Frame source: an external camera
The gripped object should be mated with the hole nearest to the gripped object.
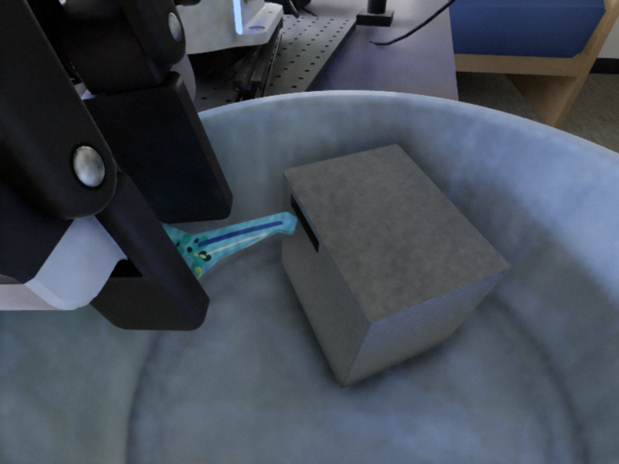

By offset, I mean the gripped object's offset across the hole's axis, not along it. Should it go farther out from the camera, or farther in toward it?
Farther in toward the camera, 1.7 mm.
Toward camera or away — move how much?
1.7 mm toward the camera.
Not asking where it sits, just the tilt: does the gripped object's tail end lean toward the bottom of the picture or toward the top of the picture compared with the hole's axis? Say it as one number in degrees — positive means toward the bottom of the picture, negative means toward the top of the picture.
2
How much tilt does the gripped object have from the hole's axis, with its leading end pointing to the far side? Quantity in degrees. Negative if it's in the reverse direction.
7
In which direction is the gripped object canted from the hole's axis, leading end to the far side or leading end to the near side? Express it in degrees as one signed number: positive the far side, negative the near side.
7
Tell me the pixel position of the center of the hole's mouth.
(303, 222)
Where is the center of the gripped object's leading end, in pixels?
(296, 218)
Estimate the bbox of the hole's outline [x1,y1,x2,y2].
[290, 192, 319, 254]
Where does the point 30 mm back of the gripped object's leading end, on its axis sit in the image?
(194, 251)
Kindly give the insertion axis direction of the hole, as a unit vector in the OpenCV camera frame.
[0.91, -0.27, 0.30]
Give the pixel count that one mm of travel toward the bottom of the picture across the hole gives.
3.4
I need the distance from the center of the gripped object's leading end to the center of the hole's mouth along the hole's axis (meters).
0.0014 m
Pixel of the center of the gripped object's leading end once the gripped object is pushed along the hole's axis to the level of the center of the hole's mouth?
(300, 217)
